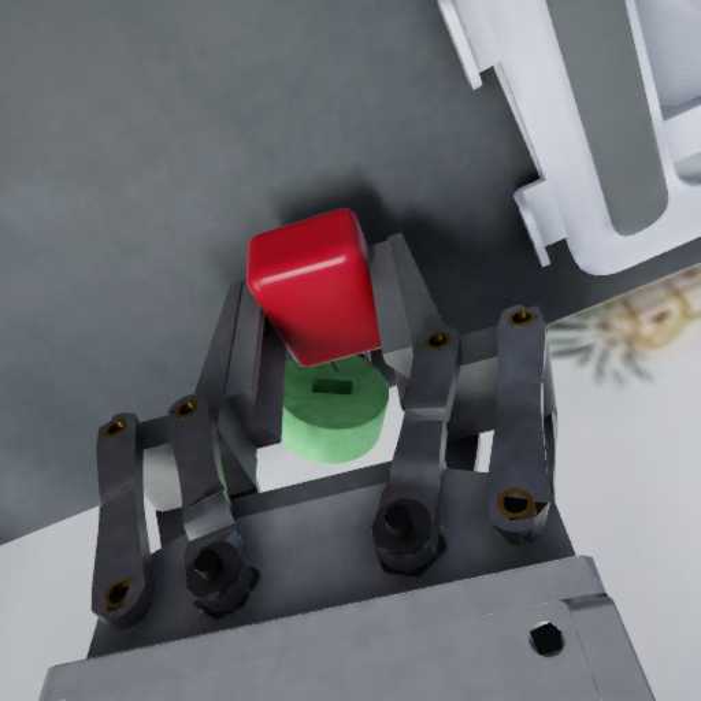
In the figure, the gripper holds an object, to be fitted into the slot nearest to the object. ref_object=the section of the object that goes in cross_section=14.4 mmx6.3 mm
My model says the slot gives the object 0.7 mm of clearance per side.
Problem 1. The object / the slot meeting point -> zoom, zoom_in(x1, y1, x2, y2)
zoom_in(270, 250, 480, 460)
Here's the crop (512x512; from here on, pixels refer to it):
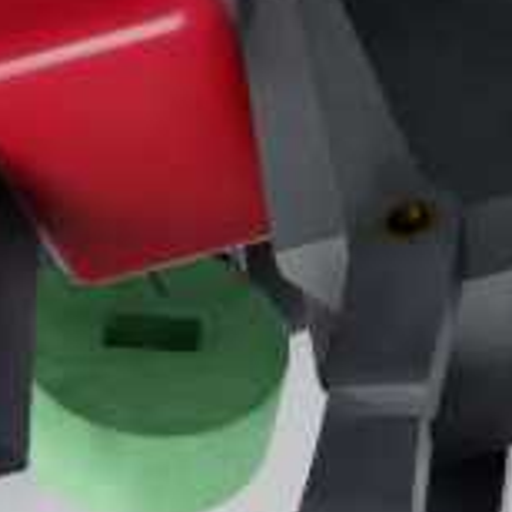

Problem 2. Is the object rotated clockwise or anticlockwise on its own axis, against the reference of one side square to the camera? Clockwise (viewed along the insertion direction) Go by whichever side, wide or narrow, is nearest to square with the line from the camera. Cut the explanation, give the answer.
clockwise

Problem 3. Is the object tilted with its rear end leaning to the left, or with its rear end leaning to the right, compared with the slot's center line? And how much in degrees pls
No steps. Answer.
left, 22.4°

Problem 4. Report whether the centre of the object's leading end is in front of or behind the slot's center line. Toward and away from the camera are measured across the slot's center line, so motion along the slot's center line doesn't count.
behind

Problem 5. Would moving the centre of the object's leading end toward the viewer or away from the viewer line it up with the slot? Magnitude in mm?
toward, 3.3 mm

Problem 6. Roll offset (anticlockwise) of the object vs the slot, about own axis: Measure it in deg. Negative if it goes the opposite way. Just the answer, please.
+3.1

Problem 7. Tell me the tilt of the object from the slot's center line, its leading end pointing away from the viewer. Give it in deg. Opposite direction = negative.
+15.1

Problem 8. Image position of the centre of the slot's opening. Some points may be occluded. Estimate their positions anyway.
(152, 332)

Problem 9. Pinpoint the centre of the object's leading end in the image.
(202, 273)

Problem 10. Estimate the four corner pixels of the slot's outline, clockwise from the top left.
(104, 311), (201, 319), (202, 353), (102, 346)

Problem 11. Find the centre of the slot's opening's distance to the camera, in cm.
22.8 cm

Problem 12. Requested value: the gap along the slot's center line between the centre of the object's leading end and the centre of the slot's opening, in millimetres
11.2 mm

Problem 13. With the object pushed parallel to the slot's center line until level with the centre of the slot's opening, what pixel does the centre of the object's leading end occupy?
(193, 324)
